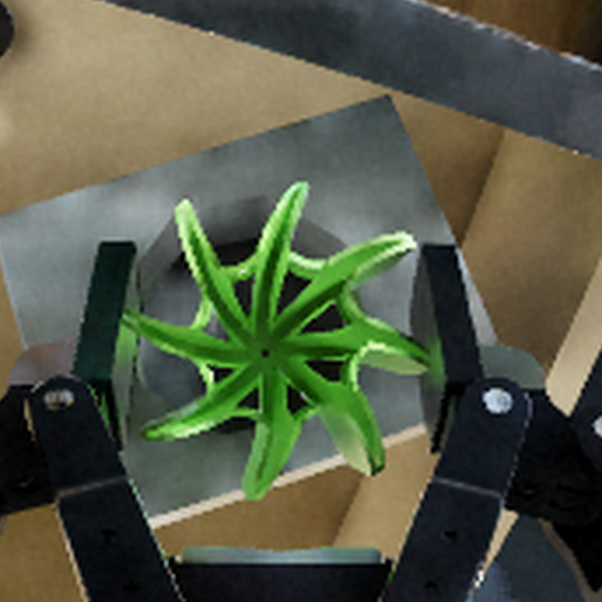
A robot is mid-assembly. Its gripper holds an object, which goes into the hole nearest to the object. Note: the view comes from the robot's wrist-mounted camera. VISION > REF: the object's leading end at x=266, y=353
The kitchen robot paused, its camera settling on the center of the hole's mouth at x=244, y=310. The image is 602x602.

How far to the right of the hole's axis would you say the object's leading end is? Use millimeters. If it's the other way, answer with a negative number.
+4.8
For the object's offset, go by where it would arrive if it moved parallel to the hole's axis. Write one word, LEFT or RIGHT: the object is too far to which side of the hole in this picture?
RIGHT
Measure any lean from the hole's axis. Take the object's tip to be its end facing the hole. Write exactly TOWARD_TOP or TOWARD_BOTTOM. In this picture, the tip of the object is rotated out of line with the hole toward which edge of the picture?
TOWARD_TOP
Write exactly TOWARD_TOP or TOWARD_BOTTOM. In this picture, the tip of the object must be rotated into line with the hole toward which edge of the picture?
TOWARD_BOTTOM
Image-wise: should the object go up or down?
Up
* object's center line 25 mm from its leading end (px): x=272, y=346
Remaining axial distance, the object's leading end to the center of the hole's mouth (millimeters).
Can't tell exactly when looking along the axis: probably 0 to 17 mm. A look from the side would settle it.
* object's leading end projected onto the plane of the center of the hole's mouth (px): x=265, y=356
